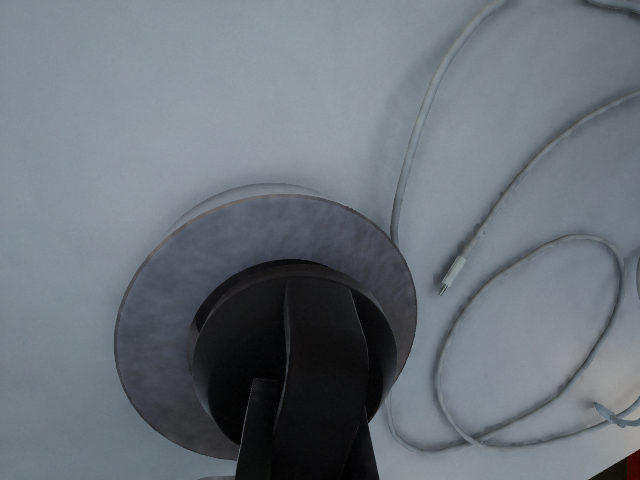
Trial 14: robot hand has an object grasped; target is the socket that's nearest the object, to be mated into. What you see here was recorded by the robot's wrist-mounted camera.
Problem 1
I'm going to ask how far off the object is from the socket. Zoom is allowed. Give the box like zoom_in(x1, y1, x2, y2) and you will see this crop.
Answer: zoom_in(110, 90, 500, 480)
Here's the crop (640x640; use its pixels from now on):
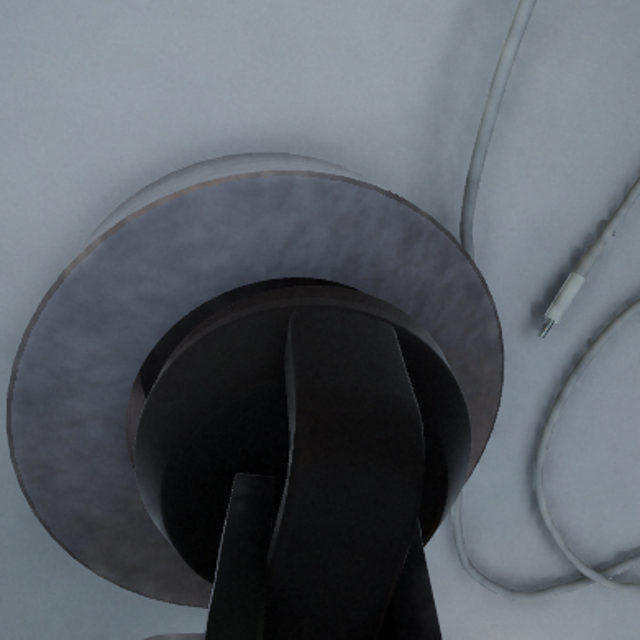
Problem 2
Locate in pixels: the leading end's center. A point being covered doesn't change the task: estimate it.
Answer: (306, 426)
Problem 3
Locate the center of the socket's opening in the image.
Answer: (284, 415)
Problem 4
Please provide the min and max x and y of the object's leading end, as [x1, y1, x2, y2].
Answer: [148, 284, 456, 547]
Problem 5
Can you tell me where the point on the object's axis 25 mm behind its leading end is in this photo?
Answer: (309, 501)
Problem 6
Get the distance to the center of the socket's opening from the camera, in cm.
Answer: 14.5 cm
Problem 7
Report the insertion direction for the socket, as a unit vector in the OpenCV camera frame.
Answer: [-0.25, -0.28, 0.93]
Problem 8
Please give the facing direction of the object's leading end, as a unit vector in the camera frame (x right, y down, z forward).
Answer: [-0.09, -0.29, 0.95]
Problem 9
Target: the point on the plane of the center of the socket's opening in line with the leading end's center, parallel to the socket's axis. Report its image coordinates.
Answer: (301, 410)
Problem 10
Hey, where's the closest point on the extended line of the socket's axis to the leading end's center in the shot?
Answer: (289, 432)
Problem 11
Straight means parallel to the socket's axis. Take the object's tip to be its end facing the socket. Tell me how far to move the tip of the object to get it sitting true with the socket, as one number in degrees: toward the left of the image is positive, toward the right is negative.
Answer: 9°
